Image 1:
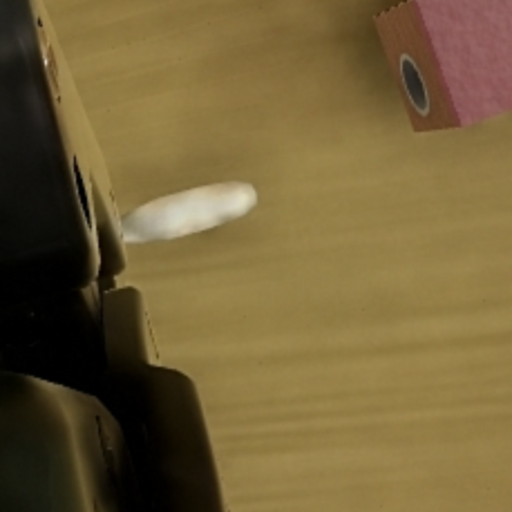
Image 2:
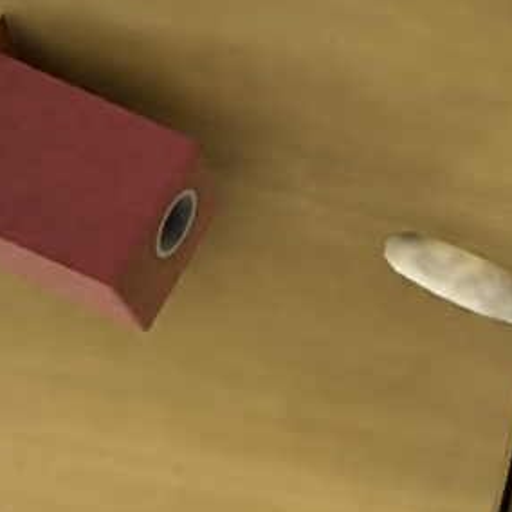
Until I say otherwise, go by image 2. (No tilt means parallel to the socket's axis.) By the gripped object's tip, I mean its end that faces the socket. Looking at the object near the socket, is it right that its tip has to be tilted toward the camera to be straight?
No
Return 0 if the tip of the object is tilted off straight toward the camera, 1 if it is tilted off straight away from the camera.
0
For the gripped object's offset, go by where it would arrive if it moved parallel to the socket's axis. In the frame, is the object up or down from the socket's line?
It's up from the line in the frame.
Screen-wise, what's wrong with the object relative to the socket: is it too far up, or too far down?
It's too far up on the screen.
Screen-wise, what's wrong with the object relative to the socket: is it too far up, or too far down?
It's too far up on the screen.
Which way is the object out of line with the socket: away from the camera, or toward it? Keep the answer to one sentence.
It is out of line toward the camera.
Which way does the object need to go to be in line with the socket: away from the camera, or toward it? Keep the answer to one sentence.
It needs to go away from the camera.
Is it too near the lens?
Yes
